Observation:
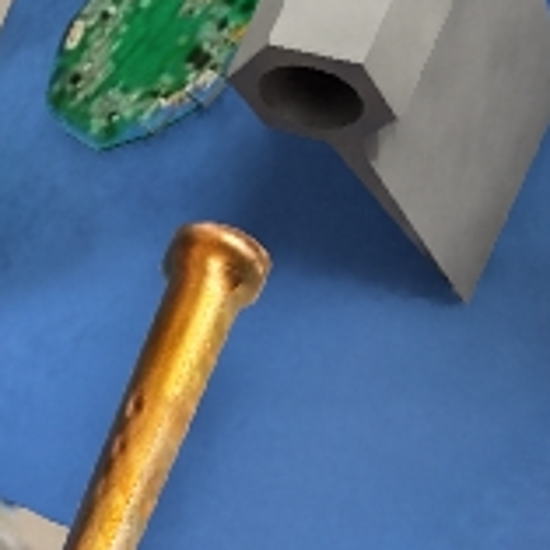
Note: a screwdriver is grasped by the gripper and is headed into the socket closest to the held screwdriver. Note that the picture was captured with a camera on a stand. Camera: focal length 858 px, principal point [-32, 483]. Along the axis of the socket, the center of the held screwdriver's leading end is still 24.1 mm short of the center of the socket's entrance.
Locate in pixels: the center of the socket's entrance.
[309, 98]
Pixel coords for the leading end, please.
[224, 242]
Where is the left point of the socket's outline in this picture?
[257, 81]
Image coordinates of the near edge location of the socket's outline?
[322, 69]
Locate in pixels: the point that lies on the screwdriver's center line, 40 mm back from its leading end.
[121, 492]
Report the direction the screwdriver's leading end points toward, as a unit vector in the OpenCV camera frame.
[0.39, -0.92, 0.09]
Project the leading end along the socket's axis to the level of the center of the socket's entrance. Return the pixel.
[291, 91]
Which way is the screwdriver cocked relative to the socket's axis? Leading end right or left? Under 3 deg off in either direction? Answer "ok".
ok
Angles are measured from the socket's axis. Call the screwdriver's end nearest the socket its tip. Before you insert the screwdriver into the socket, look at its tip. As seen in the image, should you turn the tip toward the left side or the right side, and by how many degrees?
The right side, 1.6 degrees
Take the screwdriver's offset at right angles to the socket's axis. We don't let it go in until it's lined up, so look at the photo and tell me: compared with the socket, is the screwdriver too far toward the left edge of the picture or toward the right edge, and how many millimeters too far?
Toward the left edge, 2.8 mm
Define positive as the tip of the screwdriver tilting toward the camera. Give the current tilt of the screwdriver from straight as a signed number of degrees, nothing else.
-5.5
